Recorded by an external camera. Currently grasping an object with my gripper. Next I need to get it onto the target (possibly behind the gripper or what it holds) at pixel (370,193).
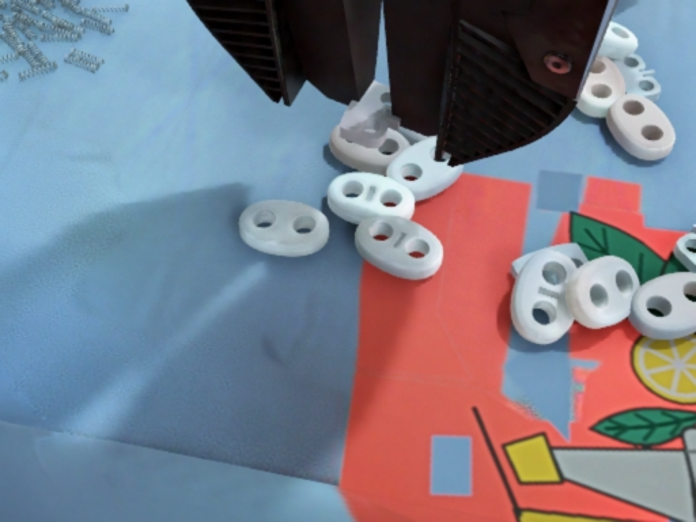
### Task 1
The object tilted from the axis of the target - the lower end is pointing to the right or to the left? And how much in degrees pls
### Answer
4.8° left
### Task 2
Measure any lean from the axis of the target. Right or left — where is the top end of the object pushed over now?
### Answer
It is pushed over to the right.
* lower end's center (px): (374, 120)
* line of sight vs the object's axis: 46.3°
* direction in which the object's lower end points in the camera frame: [-0.08, 0.60, 0.79]
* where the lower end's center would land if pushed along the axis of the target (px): (372, 193)
